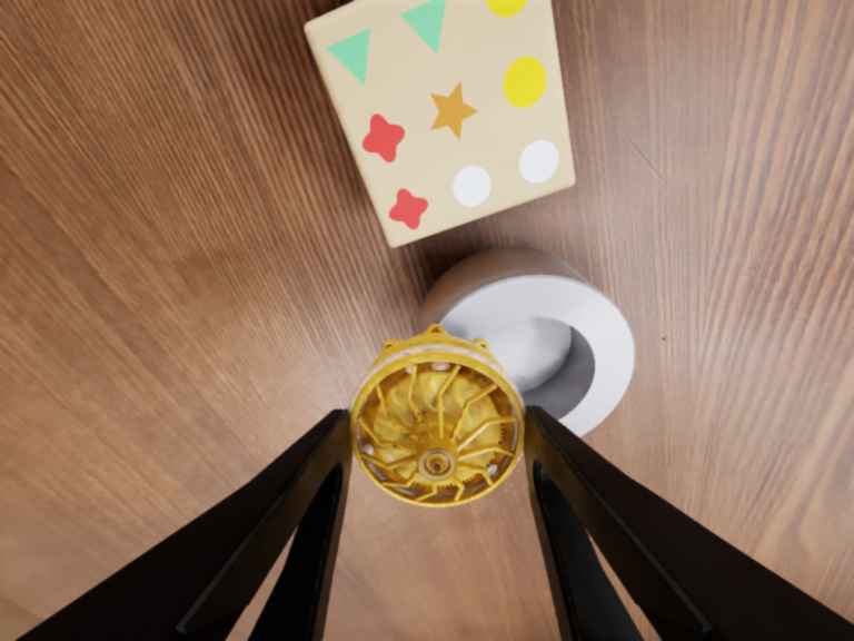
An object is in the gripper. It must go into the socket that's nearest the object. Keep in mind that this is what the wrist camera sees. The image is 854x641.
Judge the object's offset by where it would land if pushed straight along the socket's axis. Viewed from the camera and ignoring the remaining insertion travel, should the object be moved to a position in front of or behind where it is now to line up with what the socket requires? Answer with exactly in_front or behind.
behind
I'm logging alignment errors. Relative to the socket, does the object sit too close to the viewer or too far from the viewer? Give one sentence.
It sits too close to the viewer.
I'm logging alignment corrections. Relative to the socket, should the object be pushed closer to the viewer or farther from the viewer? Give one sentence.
It should be pushed farther from the viewer.
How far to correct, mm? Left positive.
-31.8 mm
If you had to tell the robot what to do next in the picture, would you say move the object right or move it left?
I'd say move it right.
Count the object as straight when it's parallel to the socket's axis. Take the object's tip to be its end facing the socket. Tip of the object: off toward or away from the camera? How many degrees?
Away, 11°
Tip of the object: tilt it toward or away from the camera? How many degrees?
Toward, 11°
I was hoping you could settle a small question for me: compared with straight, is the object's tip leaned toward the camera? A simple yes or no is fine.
No
